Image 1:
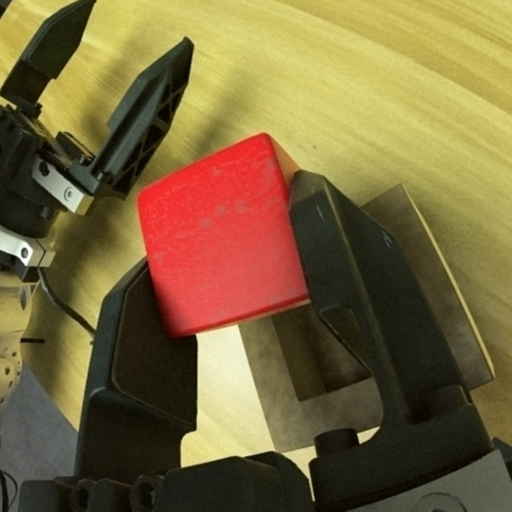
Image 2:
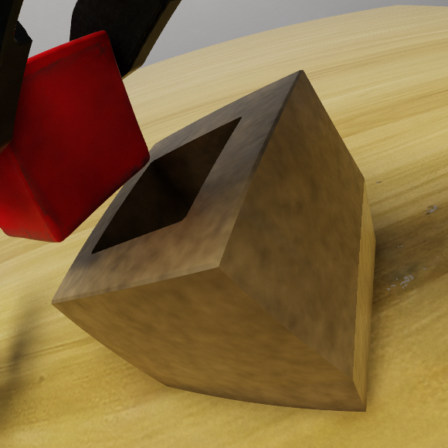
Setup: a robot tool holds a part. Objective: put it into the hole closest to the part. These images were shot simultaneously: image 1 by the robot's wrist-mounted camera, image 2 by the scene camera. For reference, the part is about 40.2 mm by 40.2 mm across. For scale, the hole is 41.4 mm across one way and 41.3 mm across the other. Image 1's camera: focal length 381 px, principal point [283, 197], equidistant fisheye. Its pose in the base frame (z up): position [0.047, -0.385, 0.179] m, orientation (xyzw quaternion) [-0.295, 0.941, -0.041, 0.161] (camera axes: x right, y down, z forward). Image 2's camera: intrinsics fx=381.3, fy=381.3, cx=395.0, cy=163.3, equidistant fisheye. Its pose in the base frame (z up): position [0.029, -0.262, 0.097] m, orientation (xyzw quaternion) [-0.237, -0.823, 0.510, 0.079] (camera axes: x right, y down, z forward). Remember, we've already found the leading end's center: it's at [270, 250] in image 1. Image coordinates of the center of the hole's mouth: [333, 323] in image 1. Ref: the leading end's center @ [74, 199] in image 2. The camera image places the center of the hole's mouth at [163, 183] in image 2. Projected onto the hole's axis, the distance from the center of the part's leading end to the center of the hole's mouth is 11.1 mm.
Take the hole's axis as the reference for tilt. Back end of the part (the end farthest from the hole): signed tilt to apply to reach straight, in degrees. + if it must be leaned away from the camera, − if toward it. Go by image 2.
6°

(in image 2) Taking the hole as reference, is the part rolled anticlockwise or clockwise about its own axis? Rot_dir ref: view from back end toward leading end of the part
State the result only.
Clockwise

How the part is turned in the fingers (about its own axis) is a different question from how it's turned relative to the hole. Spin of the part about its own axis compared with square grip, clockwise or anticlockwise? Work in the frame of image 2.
Clockwise

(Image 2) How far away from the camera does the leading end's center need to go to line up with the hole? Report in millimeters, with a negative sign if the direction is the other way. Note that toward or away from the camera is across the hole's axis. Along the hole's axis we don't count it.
-18.4

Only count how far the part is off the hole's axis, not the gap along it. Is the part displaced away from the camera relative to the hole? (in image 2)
Yes

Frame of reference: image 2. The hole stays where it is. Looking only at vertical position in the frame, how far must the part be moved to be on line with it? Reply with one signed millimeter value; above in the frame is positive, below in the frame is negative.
+22.6 mm

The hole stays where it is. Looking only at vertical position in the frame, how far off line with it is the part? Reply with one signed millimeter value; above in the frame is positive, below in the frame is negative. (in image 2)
-22.6 mm
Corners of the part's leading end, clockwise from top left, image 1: [203, 215], [307, 173], [348, 289], [233, 326]
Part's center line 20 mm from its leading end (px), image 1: [246, 245]
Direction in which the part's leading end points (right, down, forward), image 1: [0.30, 0.21, 0.93]
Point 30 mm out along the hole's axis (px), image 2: [95, 93]
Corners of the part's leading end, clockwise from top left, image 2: [4, 238], [84, 169], [155, 159], [61, 246]
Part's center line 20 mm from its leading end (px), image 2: [44, 137]
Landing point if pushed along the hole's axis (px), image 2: [98, 226]
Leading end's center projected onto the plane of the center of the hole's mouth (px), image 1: [287, 257]

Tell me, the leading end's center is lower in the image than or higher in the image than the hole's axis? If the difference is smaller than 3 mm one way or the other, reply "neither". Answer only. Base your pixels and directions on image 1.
Higher

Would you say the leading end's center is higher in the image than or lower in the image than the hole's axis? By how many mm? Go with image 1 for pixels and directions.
17.3 mm higher
